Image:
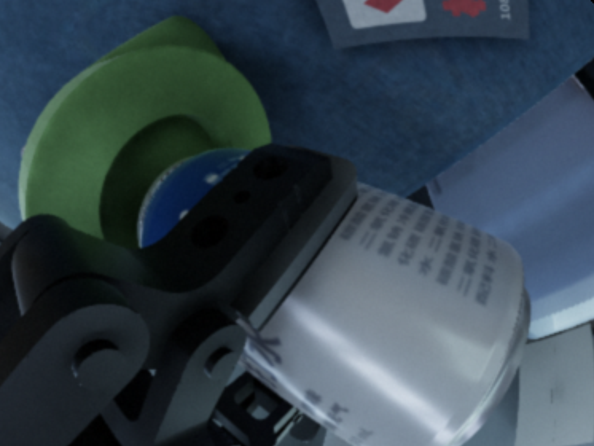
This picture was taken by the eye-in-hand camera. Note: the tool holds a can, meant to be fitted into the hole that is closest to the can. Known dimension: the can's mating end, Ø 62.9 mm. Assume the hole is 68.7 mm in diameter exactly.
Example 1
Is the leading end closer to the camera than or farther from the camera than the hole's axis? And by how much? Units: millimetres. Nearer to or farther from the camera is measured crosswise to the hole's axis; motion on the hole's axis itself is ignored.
farther, 8.9 mm

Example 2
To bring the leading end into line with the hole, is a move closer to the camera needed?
yes

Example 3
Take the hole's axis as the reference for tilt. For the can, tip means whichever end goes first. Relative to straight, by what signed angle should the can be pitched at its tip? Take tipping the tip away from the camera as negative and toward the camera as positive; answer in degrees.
+1.7°

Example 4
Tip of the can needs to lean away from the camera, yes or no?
No

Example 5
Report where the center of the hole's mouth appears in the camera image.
(179, 200)

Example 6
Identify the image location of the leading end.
(193, 218)

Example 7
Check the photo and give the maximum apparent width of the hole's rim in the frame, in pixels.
169 px

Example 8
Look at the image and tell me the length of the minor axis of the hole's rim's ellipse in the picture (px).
130 px

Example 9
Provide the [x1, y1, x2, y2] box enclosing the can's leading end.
[137, 155, 238, 274]

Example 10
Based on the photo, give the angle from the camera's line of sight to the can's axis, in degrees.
42.7°

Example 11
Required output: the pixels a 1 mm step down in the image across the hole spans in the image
2.5

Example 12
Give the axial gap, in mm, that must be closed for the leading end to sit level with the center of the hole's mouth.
3.4 mm

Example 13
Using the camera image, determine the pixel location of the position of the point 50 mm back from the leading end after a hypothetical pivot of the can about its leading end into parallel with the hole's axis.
(291, 272)

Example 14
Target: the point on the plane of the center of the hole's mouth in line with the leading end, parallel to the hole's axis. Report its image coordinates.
(188, 215)
